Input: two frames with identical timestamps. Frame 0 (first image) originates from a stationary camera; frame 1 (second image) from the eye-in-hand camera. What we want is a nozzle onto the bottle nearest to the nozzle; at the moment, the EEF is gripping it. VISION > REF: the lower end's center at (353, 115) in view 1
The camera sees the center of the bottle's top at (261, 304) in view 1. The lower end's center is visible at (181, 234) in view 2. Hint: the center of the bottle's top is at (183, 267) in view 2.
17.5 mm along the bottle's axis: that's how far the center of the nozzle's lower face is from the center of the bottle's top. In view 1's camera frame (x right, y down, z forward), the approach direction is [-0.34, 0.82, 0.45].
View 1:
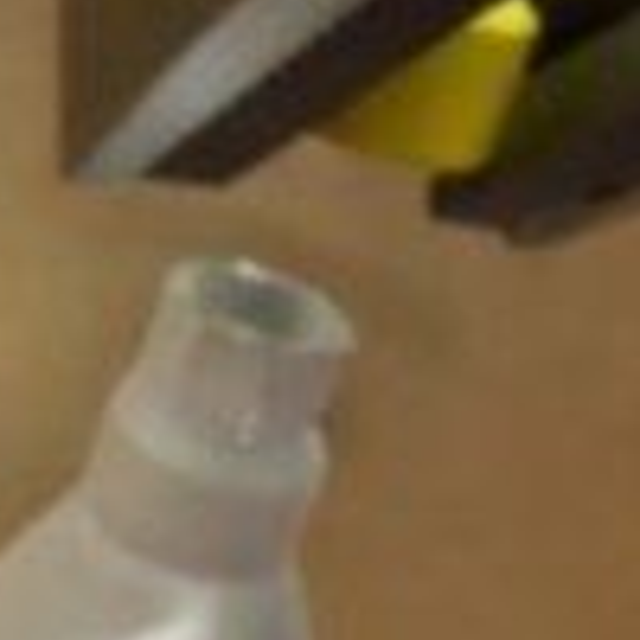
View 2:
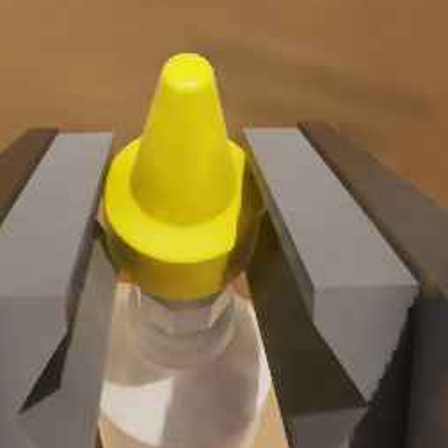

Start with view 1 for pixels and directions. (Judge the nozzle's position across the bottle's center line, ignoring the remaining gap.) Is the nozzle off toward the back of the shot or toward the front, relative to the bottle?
Toward the front

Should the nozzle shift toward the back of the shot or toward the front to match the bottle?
Toward the back

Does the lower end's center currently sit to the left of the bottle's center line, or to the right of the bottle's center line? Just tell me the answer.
Right

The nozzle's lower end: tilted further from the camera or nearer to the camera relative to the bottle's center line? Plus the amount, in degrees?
0°
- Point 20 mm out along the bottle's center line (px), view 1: (347, 64)
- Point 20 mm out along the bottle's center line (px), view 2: (185, 197)
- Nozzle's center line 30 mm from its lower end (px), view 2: (186, 93)
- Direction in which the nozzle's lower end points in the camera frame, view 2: [-0.06, 0.47, 0.88]
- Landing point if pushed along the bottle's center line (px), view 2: (179, 293)
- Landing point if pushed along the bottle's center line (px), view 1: (276, 330)
